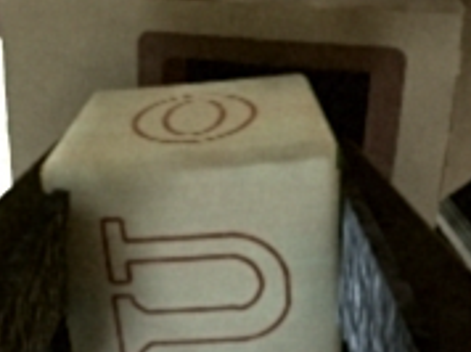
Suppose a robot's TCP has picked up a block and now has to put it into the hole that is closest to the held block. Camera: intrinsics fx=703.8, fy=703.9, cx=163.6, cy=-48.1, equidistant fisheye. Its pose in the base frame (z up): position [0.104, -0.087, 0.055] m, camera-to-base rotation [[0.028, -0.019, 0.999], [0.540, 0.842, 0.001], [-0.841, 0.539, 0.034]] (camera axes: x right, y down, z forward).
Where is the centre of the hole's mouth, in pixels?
x=263, y=163

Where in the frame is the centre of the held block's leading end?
x=208, y=182

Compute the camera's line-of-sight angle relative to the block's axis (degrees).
22 degrees

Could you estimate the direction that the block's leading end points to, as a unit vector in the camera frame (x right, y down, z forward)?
[0.09, -0.06, 0.99]

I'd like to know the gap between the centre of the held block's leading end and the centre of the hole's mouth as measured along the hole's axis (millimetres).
7.2 mm

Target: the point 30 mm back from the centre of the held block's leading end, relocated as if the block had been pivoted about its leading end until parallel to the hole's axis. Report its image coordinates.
x=153, y=307

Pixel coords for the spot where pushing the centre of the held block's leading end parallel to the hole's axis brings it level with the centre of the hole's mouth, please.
x=216, y=160

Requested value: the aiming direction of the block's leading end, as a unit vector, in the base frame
[1.00, -0.01, -0.07]

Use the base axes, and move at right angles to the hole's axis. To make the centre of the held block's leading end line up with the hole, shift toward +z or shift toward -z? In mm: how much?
-z, 5.8 mm

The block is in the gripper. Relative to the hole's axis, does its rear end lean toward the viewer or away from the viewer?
toward

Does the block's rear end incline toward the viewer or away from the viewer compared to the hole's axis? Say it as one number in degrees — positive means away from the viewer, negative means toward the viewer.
-8

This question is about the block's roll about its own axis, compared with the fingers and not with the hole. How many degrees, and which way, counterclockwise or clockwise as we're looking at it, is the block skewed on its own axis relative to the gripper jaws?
8 degrees counterclockwise

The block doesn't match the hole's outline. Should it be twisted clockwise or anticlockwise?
clockwise

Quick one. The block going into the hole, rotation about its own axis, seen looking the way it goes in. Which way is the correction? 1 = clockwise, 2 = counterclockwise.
1

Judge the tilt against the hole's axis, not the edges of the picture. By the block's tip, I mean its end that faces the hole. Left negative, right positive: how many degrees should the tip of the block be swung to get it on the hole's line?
7°

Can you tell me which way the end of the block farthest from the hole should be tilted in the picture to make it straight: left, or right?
Left

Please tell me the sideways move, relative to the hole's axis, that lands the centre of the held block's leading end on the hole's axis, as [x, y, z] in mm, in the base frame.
[-1.6, 3.8, -5.8]

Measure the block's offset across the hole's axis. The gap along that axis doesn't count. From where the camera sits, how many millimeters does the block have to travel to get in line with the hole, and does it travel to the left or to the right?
6.8 mm, to the right

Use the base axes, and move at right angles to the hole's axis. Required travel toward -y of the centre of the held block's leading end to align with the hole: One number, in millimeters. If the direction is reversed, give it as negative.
-3.8

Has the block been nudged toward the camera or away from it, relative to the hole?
Away from it

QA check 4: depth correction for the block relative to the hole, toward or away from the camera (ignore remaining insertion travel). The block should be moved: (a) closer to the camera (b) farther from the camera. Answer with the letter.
a
